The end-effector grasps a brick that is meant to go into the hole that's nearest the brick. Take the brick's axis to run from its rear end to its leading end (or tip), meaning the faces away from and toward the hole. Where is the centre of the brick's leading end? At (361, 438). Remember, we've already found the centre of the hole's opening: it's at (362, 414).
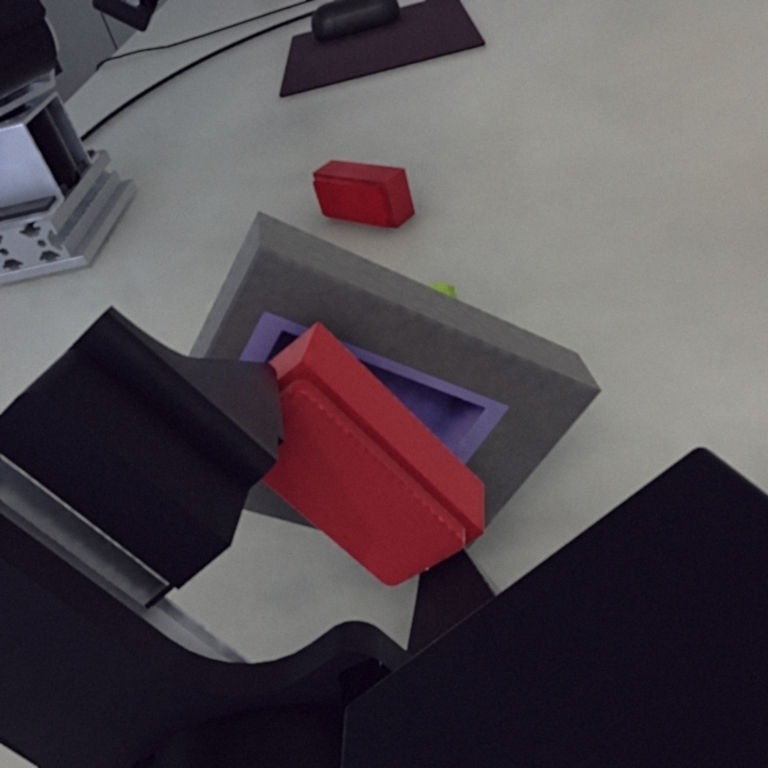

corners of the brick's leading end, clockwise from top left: (234, 390), (318, 320), (484, 484), (398, 537)
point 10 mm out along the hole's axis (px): (366, 437)
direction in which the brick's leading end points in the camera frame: [0.11, -0.52, 0.85]
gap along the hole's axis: 14 mm
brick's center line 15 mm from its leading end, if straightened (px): (369, 477)
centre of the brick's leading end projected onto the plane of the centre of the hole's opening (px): (355, 406)

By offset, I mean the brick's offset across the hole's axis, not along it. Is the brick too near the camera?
Yes

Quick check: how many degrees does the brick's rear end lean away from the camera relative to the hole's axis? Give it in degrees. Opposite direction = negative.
-7

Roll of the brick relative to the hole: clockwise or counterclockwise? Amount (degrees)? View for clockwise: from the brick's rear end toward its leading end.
18 deg clockwise

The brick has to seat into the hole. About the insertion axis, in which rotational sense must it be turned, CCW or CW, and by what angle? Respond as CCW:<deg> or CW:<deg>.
CCW:18

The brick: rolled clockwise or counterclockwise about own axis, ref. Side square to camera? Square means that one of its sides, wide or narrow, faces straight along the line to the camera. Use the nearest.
clockwise
